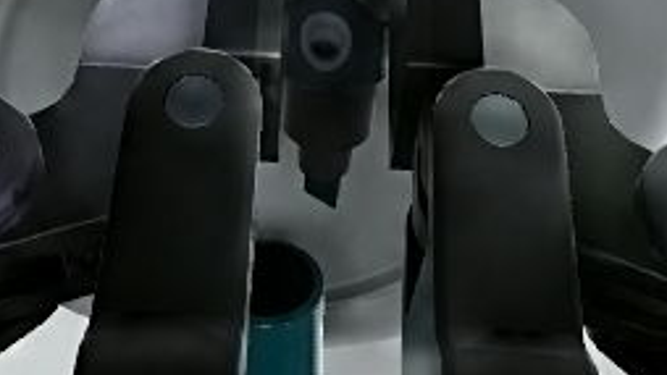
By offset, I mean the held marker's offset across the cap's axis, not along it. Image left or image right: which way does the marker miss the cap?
Image right

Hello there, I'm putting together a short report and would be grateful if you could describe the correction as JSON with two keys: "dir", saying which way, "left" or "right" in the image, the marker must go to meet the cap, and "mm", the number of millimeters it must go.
{"dir": "left", "mm": 7.5}
